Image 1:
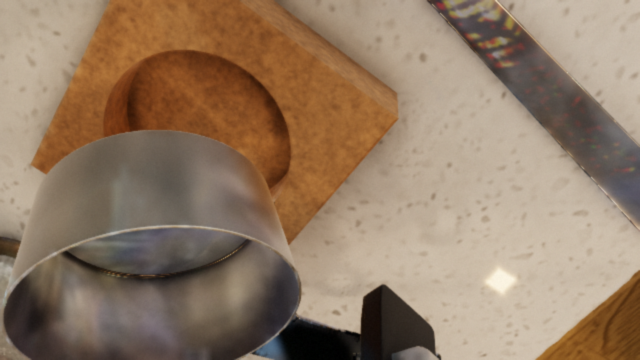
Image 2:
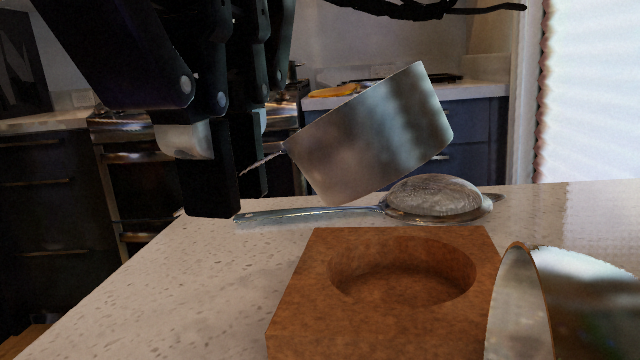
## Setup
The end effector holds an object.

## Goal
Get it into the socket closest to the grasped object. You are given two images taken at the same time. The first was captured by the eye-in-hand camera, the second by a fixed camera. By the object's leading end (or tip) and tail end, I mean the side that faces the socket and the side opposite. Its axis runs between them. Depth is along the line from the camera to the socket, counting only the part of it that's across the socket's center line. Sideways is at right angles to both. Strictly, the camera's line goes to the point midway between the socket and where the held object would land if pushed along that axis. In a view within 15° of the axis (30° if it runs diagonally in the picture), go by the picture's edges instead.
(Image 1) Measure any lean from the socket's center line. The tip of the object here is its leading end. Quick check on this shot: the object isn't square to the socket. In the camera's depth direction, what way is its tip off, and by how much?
Toward the camera, 4°

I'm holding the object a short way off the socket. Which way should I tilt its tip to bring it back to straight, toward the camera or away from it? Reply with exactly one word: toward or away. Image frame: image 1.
away

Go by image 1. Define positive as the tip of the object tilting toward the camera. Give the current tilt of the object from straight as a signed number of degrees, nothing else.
4

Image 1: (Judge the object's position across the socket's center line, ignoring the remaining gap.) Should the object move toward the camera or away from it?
away

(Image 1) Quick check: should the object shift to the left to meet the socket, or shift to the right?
It should shift to the left.

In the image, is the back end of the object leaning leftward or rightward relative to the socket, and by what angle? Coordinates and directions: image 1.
Rightward, 27°

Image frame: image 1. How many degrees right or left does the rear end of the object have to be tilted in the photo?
27° left.
